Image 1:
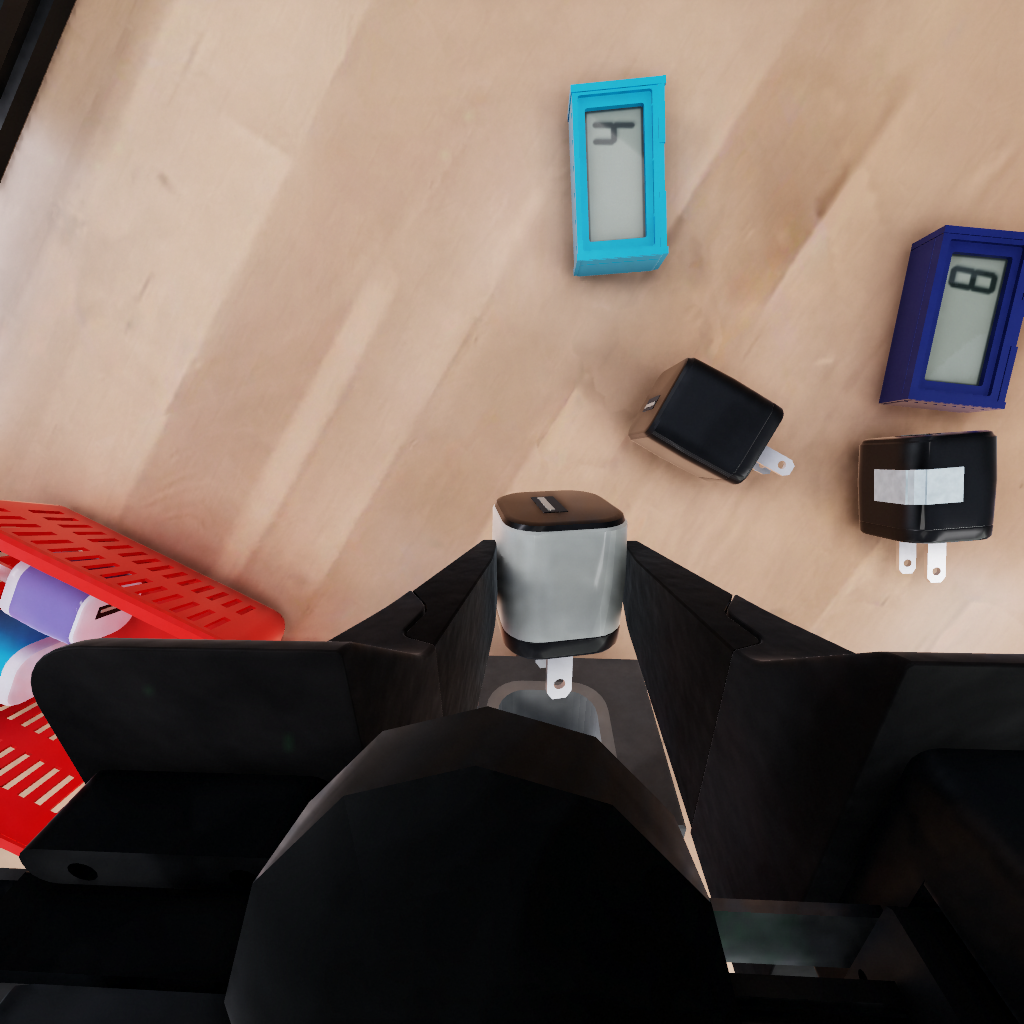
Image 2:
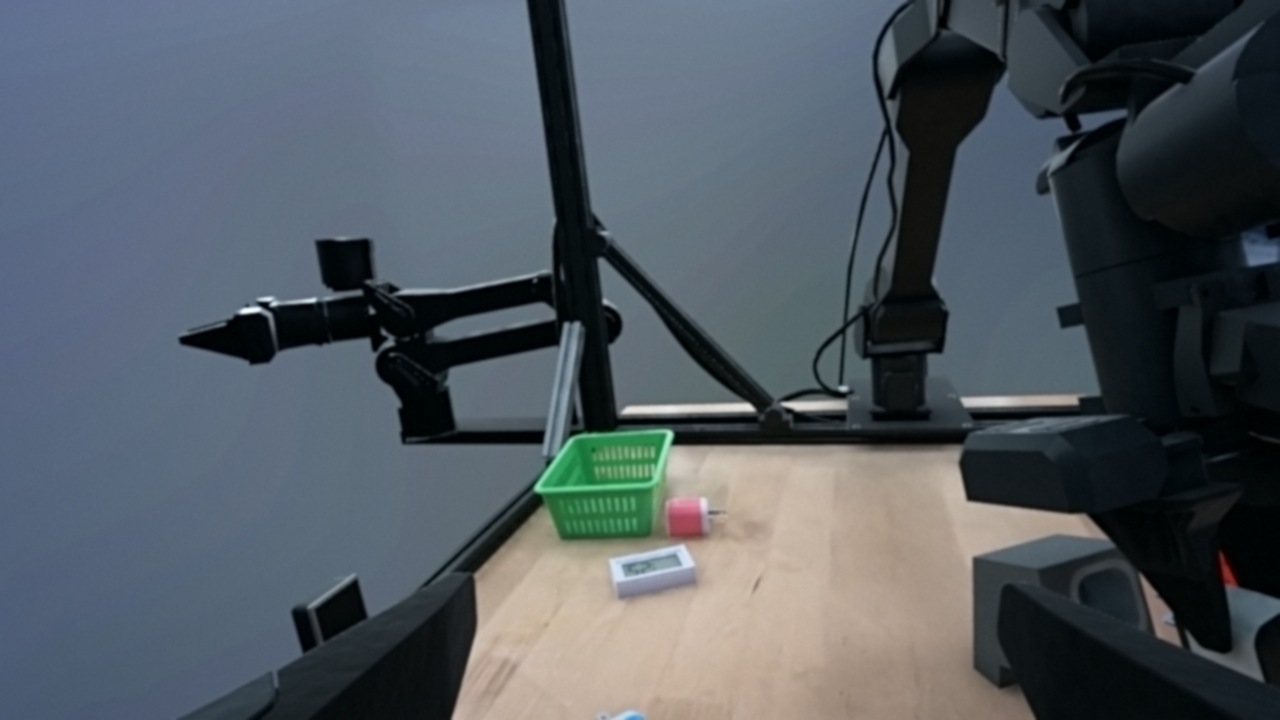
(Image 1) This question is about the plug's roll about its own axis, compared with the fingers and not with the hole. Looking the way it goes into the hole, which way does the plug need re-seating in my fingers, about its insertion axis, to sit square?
Clockwise
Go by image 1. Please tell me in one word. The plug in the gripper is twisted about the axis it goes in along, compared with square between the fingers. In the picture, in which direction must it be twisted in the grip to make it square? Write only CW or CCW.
CW
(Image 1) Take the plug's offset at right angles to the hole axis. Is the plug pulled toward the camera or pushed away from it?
pulled
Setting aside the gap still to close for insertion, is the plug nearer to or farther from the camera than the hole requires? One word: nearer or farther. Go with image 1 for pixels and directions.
nearer
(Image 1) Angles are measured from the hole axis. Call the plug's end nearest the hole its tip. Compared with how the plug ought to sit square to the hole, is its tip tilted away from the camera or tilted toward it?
Toward it
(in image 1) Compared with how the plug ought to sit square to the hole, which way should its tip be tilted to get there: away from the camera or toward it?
Away from the camera
